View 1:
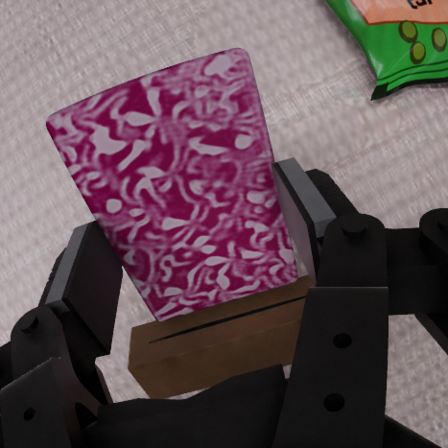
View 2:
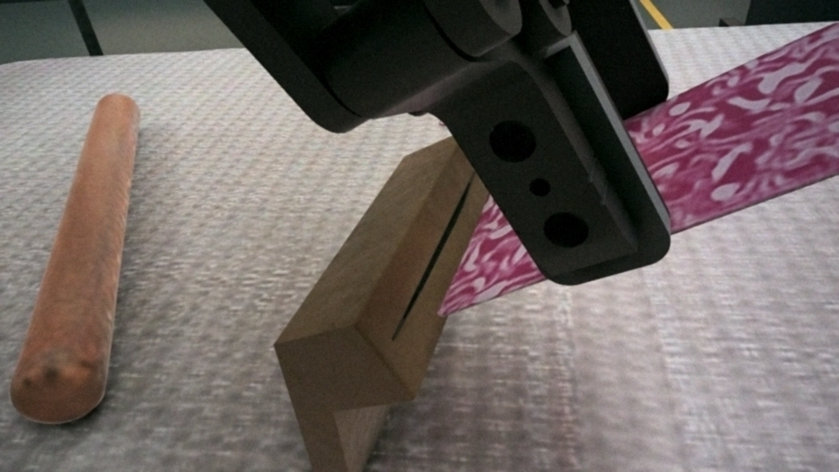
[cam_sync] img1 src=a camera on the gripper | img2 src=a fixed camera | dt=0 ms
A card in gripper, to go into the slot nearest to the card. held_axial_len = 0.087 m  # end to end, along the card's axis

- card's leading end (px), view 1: [227, 302]
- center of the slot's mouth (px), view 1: [233, 317]
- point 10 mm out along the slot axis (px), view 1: [226, 299]
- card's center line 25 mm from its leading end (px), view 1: [207, 254]
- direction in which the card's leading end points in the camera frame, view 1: [0.25, 0.69, 0.68]
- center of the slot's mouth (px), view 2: [442, 242]
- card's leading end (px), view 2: [468, 242]
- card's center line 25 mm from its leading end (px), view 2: [554, 205]
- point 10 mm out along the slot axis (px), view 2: [475, 232]
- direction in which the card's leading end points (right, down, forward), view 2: [-0.74, 0.34, 0.58]
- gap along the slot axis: 6.3 mm
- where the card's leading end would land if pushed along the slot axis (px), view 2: [447, 248]
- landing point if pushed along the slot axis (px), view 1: [231, 313]

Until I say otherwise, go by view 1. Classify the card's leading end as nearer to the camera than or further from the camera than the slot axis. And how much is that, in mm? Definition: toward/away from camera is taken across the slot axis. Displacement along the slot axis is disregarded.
2.4 mm further

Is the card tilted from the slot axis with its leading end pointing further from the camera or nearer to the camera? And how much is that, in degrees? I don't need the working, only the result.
6° further

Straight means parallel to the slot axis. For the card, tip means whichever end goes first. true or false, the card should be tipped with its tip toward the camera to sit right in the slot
true

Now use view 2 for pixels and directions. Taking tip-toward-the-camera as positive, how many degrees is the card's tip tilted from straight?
-3 degrees

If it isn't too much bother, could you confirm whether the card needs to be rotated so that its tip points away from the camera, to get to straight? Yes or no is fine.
No
